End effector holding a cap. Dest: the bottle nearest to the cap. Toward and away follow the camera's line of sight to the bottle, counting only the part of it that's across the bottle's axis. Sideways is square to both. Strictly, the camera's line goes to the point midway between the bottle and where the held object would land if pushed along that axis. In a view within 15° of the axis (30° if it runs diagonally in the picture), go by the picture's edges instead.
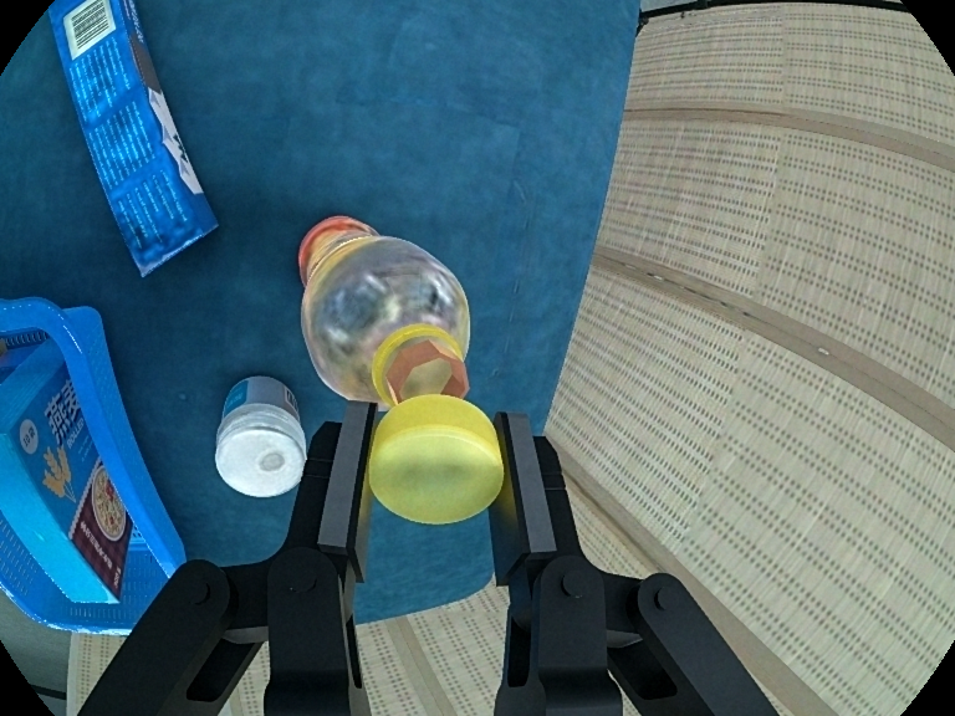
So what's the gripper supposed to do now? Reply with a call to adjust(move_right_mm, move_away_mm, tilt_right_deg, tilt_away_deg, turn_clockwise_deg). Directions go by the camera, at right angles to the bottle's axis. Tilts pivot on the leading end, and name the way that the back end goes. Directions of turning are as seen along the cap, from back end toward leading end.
adjust(7.5, 4.1, 19, 11, 0)
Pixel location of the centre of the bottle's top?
x=433, y=390
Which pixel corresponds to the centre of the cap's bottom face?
x=435, y=443
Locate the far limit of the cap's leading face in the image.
x=460, y=482
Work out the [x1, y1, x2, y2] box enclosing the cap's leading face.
[375, 391, 496, 486]
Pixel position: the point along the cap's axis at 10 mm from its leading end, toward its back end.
x=435, y=472
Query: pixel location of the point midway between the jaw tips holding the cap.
x=434, y=451
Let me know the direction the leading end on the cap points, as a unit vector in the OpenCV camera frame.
[-0.09, -0.44, 0.89]
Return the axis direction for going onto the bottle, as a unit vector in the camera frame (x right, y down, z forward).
[-0.45, -0.42, 0.78]
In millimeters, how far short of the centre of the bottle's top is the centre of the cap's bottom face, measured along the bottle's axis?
23.4 mm
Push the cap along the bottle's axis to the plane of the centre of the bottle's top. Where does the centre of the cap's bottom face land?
x=405, y=395
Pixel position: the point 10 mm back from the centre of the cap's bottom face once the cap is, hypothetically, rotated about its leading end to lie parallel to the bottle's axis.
x=452, y=470
